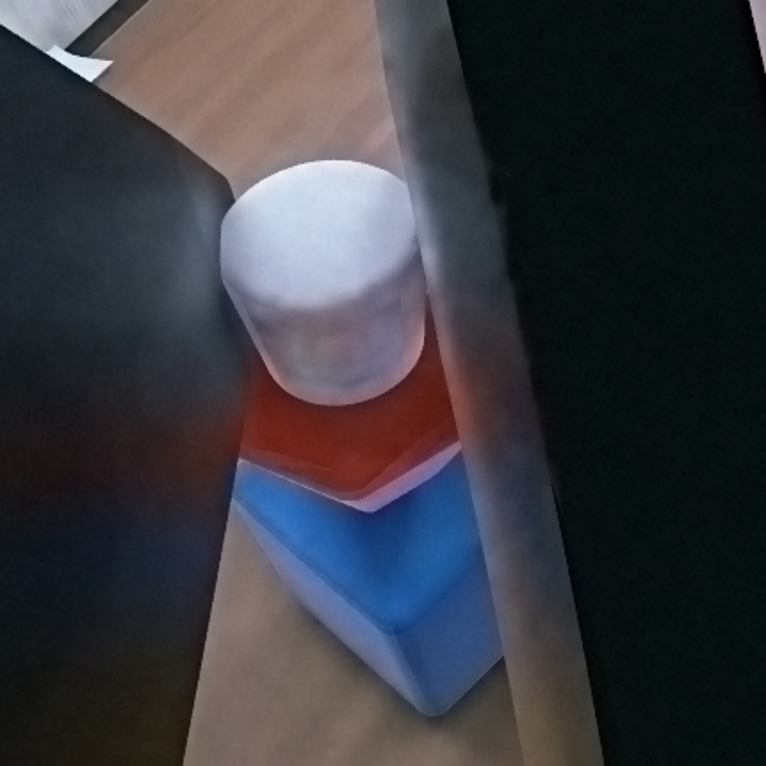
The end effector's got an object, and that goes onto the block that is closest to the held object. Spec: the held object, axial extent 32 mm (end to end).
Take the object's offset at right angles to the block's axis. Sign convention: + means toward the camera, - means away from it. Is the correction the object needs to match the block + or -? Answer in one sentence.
The correction is -.

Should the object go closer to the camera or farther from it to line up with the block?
Farther

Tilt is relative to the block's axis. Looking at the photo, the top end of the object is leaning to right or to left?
right
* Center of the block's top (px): [403, 454]
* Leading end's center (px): [369, 448]
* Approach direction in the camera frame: [0.31, 0.71, 0.63]
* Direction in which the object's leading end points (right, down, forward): [0.24, 0.73, 0.63]
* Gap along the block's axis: 4.2 mm
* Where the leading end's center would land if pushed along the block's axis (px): [377, 469]
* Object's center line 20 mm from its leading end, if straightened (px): [323, 328]
